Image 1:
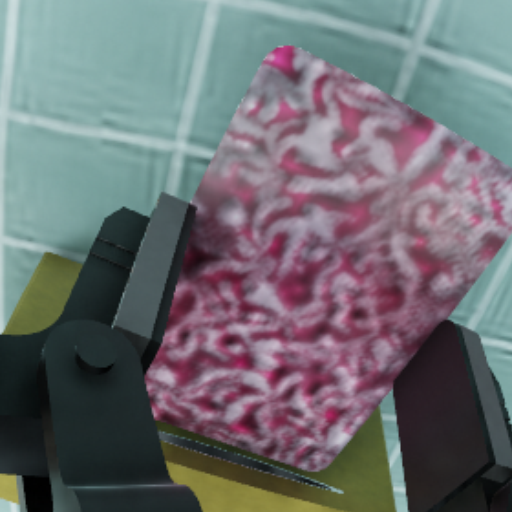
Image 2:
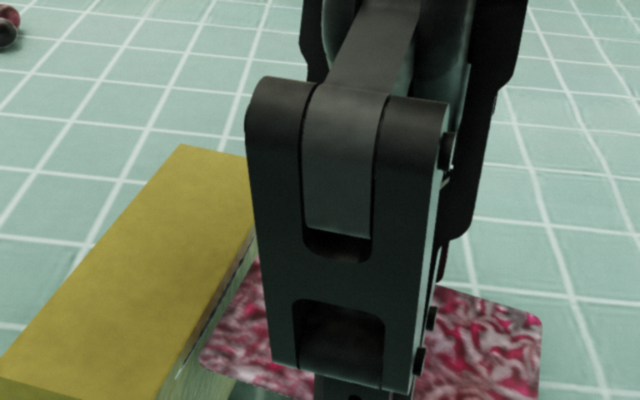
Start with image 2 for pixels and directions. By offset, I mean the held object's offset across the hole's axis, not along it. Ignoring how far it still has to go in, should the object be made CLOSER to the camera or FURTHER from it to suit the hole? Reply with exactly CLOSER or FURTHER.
CLOSER
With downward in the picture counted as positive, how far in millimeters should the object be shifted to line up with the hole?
+1.0 mm
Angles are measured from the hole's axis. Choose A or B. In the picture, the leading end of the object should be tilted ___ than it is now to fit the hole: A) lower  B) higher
A
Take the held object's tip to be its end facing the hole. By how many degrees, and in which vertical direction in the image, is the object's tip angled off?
4° up
